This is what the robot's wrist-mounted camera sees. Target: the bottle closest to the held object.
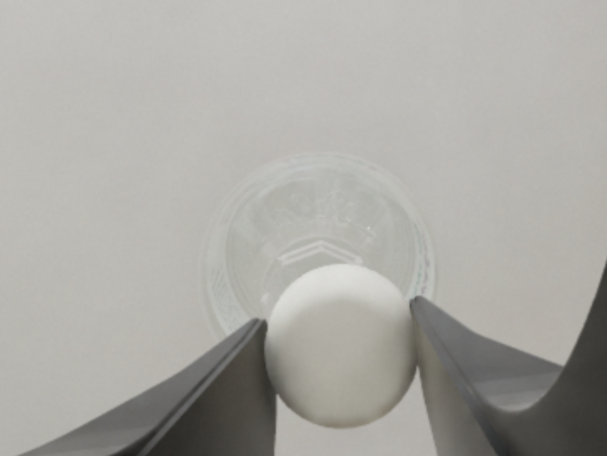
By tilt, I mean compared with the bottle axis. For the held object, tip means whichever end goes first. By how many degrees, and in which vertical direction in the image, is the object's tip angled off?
5° up

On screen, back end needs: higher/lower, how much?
Higher, 5°

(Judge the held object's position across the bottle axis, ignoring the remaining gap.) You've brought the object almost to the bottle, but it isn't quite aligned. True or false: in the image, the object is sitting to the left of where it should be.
False

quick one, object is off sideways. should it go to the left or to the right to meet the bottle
to the left

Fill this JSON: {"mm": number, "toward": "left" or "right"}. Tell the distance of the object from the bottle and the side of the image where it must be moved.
{"mm": 4.2, "toward": "left"}

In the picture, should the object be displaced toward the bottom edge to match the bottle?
No

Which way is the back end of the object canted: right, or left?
It's canted left.

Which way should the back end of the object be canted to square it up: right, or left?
It should be canted right.
